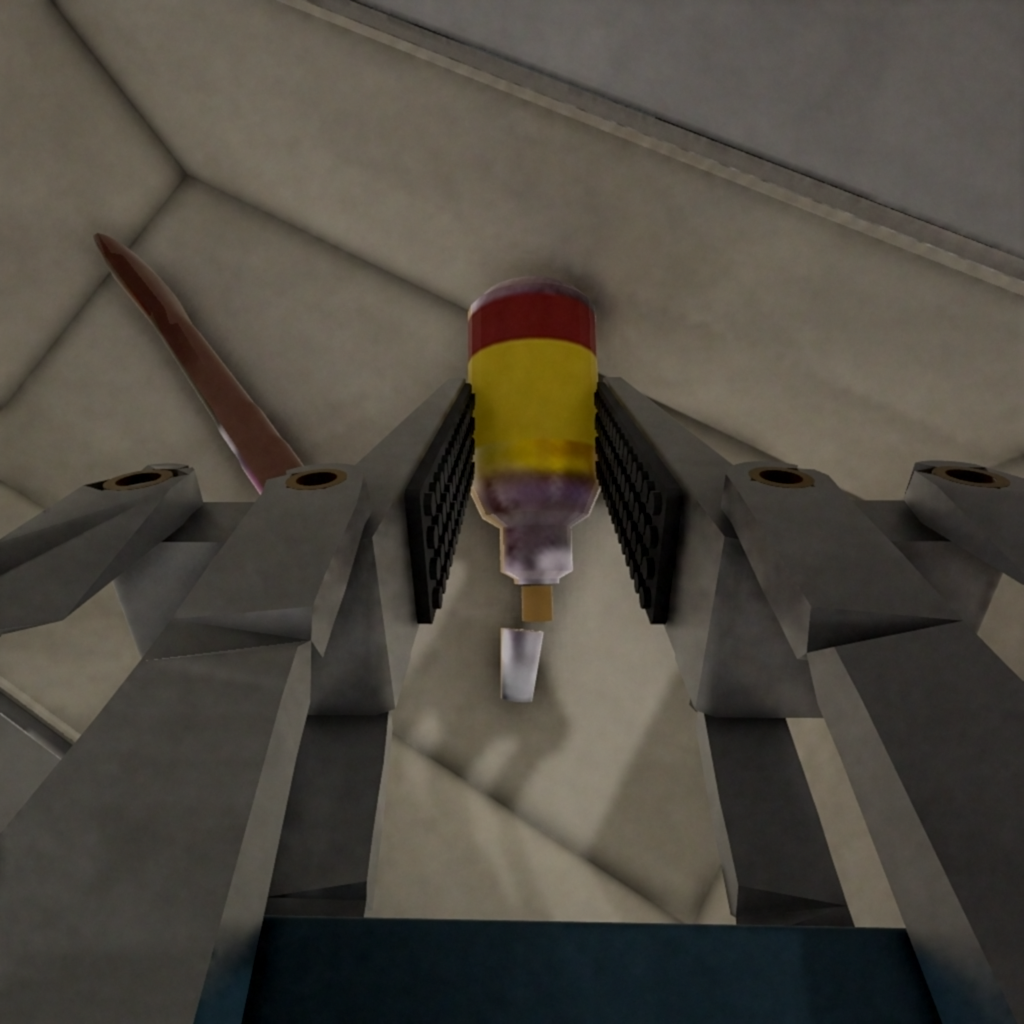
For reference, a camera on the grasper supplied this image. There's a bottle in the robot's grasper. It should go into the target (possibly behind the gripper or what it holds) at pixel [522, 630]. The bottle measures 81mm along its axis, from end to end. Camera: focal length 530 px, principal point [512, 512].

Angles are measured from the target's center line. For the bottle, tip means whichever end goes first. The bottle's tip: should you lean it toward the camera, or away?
toward
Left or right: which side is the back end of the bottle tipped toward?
Left
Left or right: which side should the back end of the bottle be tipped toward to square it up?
Right
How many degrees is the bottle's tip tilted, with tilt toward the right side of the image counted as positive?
6°
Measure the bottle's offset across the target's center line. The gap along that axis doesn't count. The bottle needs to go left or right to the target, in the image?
Left
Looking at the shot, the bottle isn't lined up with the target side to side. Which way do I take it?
Left
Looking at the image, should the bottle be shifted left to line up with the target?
Yes
